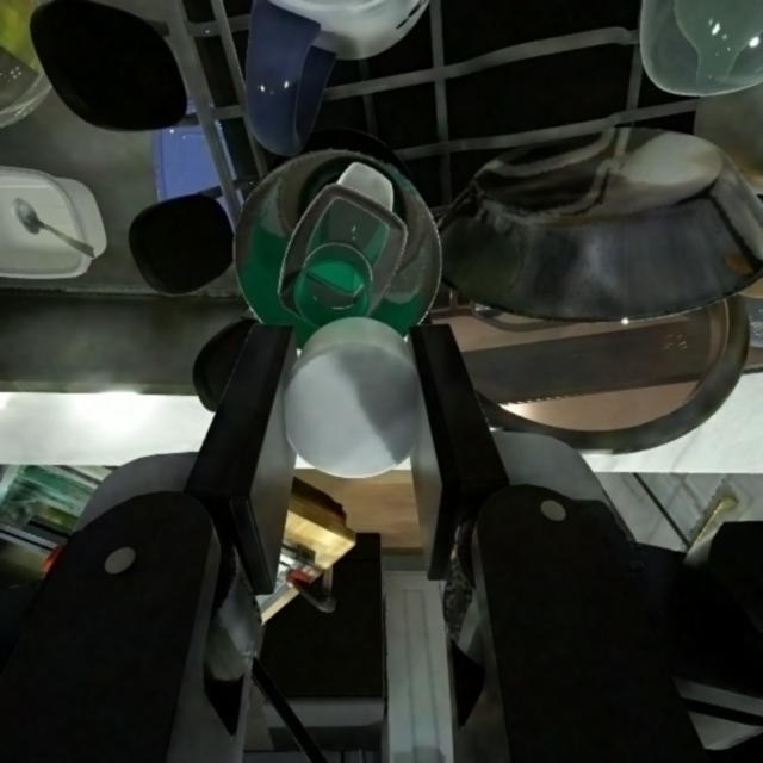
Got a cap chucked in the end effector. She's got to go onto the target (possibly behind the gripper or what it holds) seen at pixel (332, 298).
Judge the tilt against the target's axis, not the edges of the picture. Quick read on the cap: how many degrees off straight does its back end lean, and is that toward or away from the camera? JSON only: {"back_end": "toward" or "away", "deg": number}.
{"back_end": "toward", "deg": 11}
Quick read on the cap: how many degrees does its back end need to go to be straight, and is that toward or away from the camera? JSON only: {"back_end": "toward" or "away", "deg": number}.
{"back_end": "away", "deg": 11}
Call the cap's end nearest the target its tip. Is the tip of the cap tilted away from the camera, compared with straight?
Yes
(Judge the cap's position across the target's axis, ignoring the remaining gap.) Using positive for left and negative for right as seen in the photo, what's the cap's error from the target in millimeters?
-8.1 mm
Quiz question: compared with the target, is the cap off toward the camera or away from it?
Away from it
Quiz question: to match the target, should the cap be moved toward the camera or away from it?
Toward it
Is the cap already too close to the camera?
No
